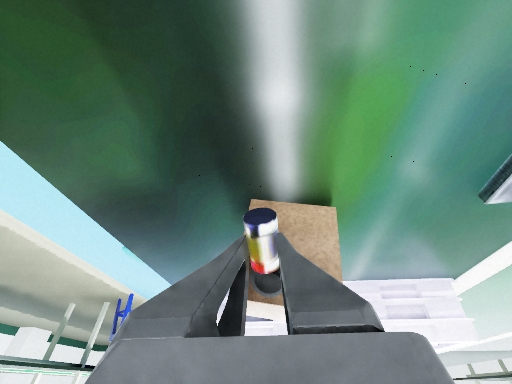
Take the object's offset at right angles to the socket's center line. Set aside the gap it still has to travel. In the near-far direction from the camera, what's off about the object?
It's too far from the camera.
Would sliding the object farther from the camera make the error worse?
Yes
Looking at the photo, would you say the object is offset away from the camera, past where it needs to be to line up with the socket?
Yes
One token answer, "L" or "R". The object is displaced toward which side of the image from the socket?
L
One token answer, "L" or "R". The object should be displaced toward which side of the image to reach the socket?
R
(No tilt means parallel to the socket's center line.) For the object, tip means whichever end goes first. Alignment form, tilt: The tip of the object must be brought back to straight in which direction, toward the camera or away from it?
The tip must be brought back 23° away from the camera.
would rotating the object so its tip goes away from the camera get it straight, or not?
yes
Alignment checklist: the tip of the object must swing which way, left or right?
left
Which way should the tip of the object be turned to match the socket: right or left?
Left
